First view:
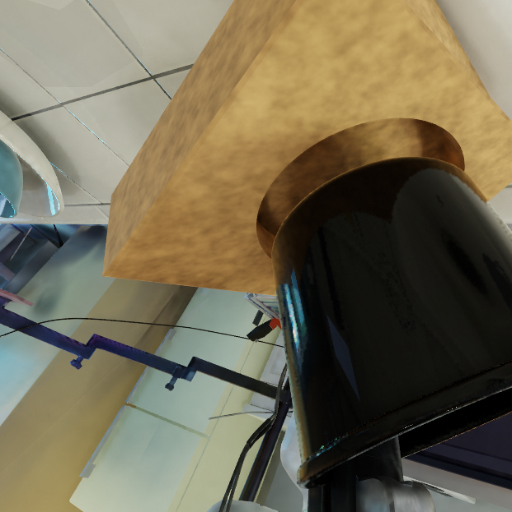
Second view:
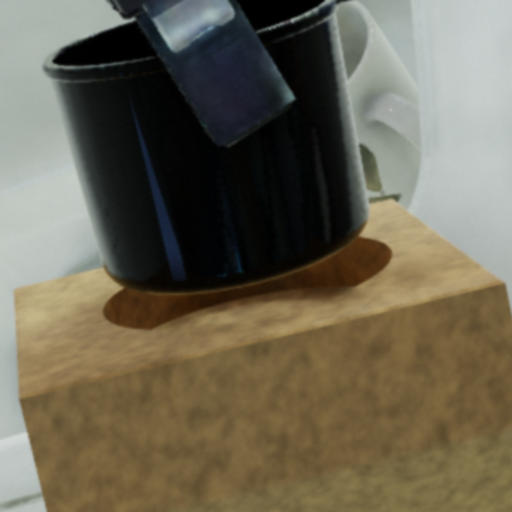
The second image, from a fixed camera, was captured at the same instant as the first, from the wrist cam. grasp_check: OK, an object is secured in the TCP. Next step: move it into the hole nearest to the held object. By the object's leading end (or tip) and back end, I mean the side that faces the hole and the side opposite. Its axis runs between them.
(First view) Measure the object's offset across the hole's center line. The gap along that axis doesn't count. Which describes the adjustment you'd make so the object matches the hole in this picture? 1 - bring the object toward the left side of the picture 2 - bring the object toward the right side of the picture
2

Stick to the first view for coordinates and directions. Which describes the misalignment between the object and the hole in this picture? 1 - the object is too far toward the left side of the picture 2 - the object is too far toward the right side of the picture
1

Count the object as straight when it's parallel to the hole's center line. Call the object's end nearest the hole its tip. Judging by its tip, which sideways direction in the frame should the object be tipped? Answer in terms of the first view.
Left
